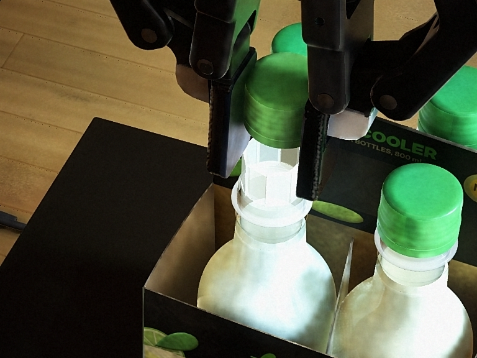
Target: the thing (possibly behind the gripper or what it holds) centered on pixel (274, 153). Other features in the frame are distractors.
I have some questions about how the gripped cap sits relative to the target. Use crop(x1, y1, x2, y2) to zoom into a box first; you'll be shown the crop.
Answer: crop(210, 30, 350, 170)
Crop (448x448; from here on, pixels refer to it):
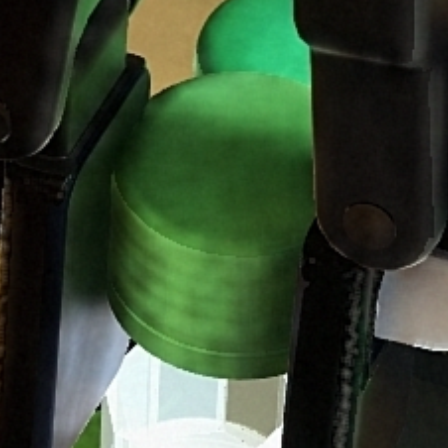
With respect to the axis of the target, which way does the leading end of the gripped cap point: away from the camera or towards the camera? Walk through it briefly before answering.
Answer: If it were straight, the gripped cap would be seen about 47° from end-on
It's seen about 43° from end-on
Its rear end leans 47 - 43 = 4° towards the camera, so its leading end points away from the camera
Answer: away
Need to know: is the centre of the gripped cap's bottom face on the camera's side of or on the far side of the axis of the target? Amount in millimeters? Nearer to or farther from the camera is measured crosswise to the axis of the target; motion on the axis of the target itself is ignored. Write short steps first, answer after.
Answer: Leading end at [238, 282], target at [205, 395]
Gap along the axis ≈ 14.7 mm
Pushed straight on, it lands at [232, 390]
Its miss has a component of 7.0 px away from the camera
Scale that way ≈ 7.07 px/mm
Offset = 7.0 / 7.07 = 1.0 mm
Answer: 1.0 mm to the far side
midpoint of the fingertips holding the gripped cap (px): [198, 445]
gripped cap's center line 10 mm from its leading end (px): [241, 211]
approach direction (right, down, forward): [-0.02, 0.70, 0.71]
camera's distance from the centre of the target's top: 53.8 cm
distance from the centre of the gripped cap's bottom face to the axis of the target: 2.8 mm
